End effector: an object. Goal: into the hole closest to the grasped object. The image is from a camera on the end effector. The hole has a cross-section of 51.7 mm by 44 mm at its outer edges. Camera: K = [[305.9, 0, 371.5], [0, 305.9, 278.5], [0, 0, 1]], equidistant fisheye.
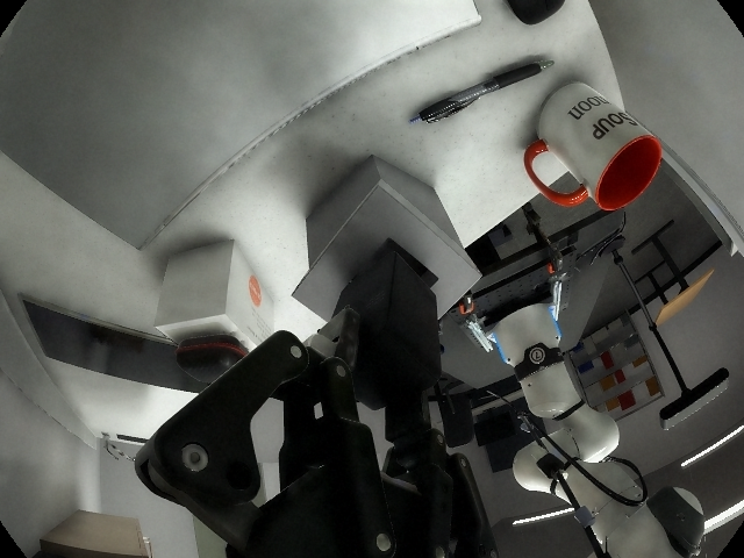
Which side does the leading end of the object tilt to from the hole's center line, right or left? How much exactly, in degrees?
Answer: Right, 3 degrees
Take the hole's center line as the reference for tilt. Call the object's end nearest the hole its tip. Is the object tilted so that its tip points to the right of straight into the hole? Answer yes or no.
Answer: yes
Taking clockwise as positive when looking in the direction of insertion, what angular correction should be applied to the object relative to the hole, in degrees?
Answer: -9°
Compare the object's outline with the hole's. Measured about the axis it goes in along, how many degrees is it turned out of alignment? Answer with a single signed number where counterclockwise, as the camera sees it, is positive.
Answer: -9 degrees
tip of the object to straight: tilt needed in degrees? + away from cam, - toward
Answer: +9°
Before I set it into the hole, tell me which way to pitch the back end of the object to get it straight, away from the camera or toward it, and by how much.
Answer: Toward the camera by 9°
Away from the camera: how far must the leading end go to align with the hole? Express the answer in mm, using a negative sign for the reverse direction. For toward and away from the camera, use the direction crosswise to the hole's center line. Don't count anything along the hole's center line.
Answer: 0
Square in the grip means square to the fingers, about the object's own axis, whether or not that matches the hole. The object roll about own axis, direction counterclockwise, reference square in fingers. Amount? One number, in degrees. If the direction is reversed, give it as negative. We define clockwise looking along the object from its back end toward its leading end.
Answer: -1
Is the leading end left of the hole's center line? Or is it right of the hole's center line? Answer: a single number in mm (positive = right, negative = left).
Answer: 0
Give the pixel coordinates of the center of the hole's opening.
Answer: (389, 286)
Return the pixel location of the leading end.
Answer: (388, 289)
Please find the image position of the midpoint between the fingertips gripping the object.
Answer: (374, 350)
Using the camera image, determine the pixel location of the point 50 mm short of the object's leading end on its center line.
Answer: (381, 342)
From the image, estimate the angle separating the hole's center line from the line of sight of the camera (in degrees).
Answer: 24 degrees
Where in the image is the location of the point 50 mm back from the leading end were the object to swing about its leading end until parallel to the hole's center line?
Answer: (387, 330)
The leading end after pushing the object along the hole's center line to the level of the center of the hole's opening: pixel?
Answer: (388, 286)
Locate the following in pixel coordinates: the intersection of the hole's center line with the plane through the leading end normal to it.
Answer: (389, 289)
